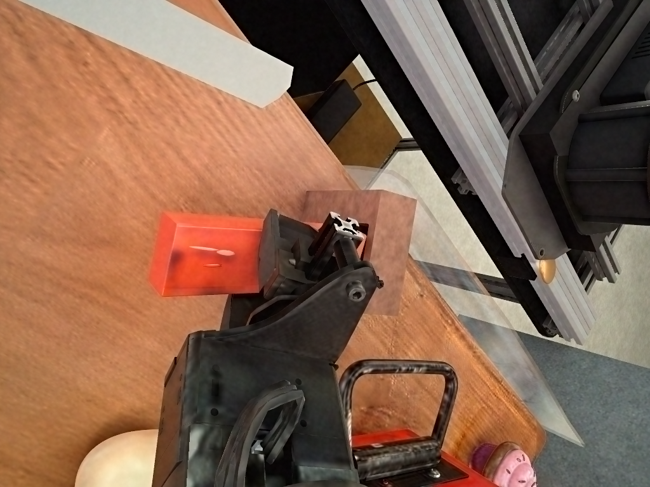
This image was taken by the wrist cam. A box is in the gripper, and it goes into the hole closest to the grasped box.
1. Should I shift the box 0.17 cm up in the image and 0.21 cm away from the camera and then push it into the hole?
No. Tilt the box's back end 5° up in the image and 6° away from the camera, pivoting on its leading end. Roll it 16° counterclockwise, as seen from its back end. Then make that move, and slide it straight in.
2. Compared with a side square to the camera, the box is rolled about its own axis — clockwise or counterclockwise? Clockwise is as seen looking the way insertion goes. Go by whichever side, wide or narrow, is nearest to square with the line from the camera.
Clockwise
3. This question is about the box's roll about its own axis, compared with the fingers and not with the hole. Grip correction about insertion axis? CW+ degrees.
+20°
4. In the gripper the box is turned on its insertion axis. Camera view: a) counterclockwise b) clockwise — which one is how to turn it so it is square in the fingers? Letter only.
b
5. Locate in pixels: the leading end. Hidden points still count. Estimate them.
[350, 257]
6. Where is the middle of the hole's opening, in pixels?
[352, 253]
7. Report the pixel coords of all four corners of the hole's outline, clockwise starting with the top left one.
[346, 222], [369, 223], [358, 287], [336, 282]
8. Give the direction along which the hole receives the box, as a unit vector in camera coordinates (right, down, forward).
[0.80, 0.15, 0.58]
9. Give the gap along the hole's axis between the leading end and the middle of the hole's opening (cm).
0.26 cm
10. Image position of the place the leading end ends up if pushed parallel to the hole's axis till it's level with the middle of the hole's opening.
[354, 257]
